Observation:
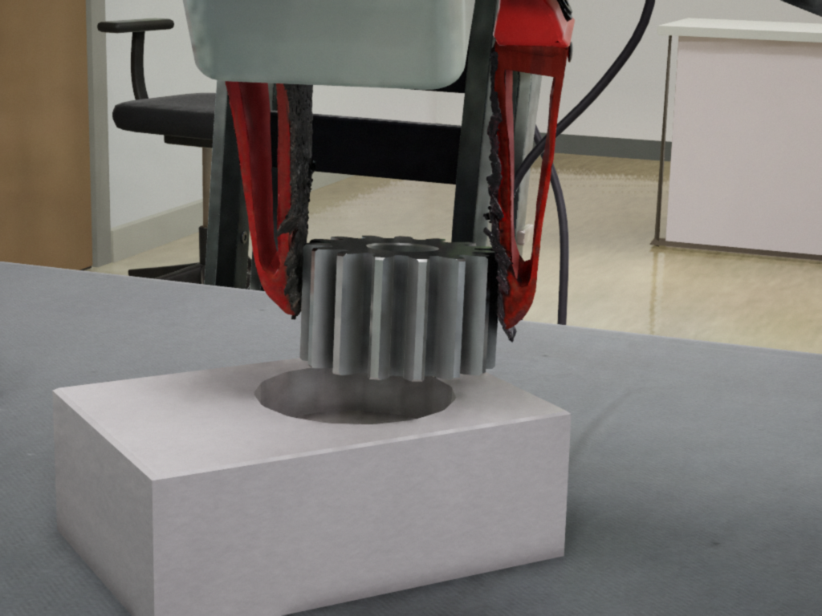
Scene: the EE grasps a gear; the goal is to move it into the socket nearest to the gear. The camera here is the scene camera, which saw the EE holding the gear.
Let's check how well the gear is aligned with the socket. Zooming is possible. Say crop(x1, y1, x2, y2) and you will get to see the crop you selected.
crop(210, 90, 670, 550)
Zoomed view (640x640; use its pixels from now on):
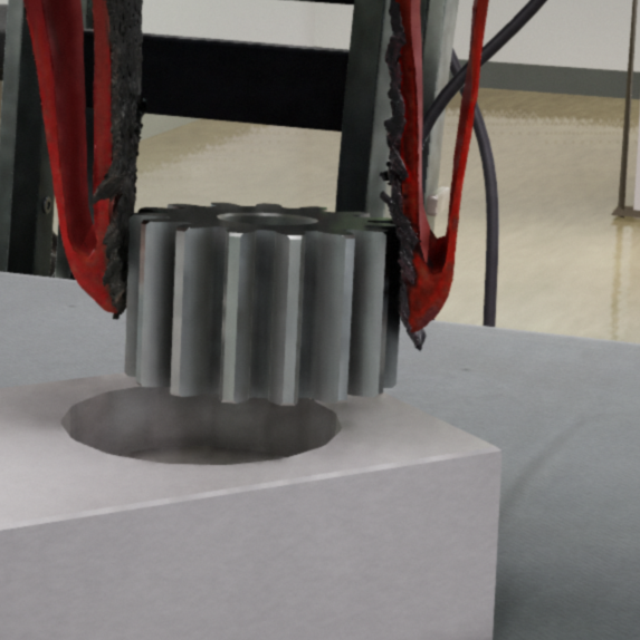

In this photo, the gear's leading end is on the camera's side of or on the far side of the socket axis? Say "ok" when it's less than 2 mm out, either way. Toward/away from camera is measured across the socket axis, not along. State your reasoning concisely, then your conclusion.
Lower end at (260, 378), socket at (201, 421)
Gap along the axis ≈ 7.7 mm
Pushed straight in, it lands at (259, 424)
Its miss has a component of 2.6 px towards the camera
Scale that way ≈ 1.87 px/mm
Offset = 2.6 / 1.87 = 1.4 mm
Answer: ok

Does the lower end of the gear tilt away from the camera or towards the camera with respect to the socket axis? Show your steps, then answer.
Lower end at (260, 378)
20 mm back along its center line: (265, 251)
If it were straight, that would be at (263, 253)
The difference has a component of 2.5 px away from the camera
At about 1.41 px/mm, that's 2.5 / 1.41 = 1.8 mm
Its back end leans asin(1.8 / 20) = 5° that way, so its lower end points towards the camera
Answer: Towards
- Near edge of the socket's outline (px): (198, 465)
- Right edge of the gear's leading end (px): (396, 383)
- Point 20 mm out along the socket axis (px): (203, 298)
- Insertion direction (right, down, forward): [-0.02, 0.97, 0.24]
